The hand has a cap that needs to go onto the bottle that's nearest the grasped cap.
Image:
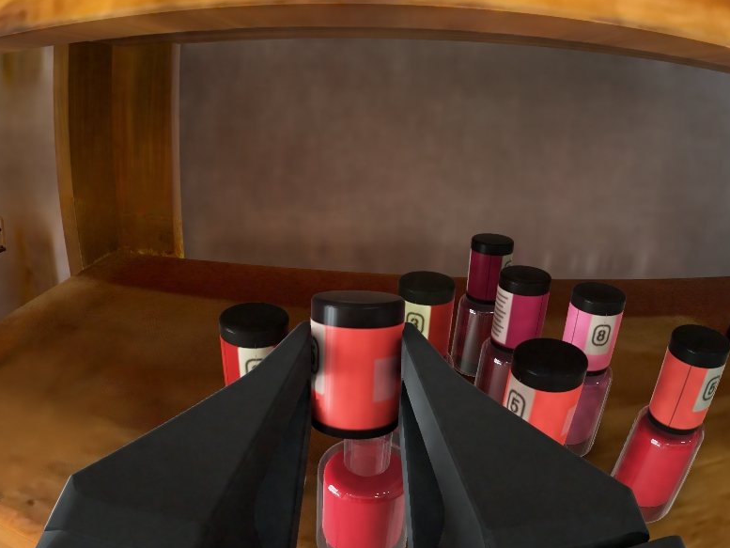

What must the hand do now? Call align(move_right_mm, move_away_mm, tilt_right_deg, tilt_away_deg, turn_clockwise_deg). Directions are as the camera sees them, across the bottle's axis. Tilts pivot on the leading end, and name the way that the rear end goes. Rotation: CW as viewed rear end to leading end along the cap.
align(3.8, 8.0, 1, -15, 0)
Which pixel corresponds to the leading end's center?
(354, 420)
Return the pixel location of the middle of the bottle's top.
(368, 431)
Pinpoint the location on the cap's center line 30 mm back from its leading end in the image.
(358, 303)
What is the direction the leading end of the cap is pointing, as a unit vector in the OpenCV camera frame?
[-0.03, 1.00, -0.07]
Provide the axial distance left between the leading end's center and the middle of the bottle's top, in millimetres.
10 mm
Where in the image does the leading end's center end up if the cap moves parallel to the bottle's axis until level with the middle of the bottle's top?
(353, 450)
